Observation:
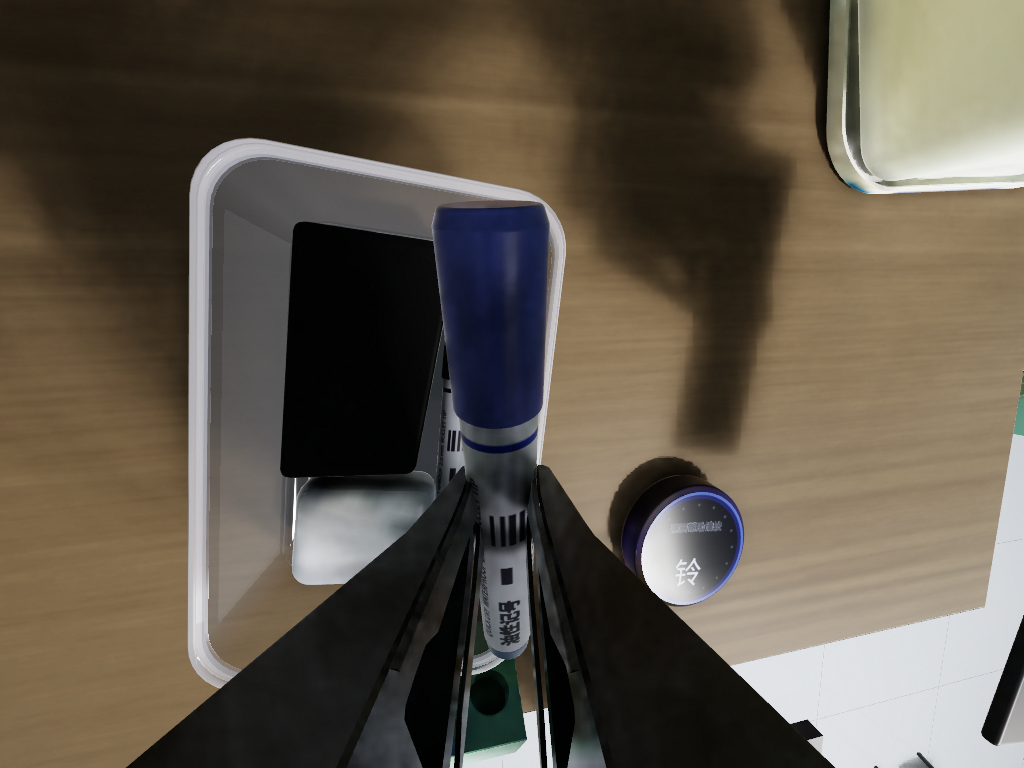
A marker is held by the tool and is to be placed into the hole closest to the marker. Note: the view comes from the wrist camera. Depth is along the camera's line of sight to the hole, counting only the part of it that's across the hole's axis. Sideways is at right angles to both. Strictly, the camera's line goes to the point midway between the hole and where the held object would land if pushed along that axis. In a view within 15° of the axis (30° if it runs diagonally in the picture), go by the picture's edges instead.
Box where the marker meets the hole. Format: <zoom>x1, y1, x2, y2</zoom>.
<zoom>360, 498, 630, 768</zoom>
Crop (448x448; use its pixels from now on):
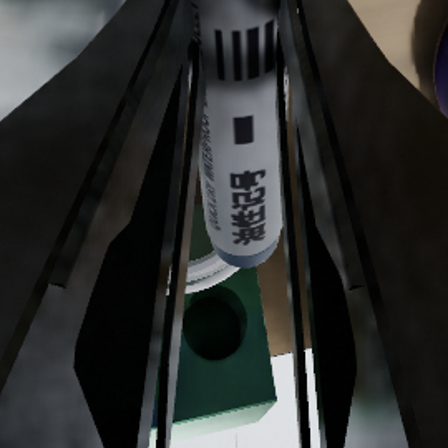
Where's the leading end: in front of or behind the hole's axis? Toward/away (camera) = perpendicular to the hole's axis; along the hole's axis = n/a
Behind
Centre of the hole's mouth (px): [215, 321]
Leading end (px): [245, 233]
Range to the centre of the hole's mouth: 21.4 cm
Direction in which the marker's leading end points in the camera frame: [0.02, 0.86, 0.52]
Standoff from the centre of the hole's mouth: 53.3 mm
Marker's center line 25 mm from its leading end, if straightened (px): [266, 186]
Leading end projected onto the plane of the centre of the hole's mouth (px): [212, 306]
